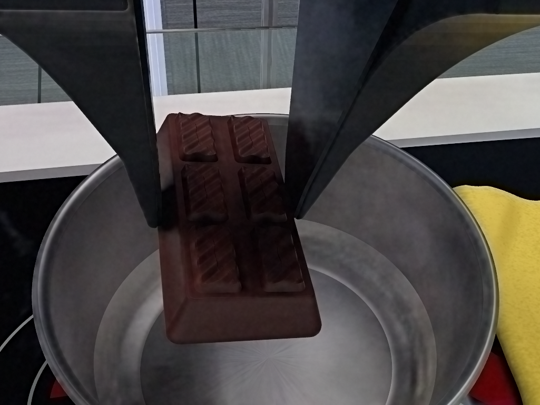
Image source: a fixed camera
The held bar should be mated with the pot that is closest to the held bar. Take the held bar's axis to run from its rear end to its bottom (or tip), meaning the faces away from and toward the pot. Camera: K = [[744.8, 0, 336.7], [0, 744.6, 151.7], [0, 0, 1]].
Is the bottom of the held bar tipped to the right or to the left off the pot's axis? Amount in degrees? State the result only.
8 deg left
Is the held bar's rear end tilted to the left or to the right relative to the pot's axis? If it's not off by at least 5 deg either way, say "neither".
right
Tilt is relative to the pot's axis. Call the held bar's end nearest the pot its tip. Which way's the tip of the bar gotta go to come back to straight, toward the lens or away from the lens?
Away
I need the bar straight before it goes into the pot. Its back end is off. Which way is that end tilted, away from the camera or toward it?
Away from the camera.
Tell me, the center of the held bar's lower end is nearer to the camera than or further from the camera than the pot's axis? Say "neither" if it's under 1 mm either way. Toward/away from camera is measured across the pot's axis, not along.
further
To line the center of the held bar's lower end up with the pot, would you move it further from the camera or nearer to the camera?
nearer
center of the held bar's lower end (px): (227, 228)
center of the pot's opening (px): (272, 254)
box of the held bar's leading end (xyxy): [150, 142, 323, 346]
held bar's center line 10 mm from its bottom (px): (232, 199)
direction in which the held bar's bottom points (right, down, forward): [-0.21, 0.79, 0.58]
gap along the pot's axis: 7.9 mm
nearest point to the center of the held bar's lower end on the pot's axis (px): (273, 233)
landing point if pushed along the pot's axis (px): (227, 249)
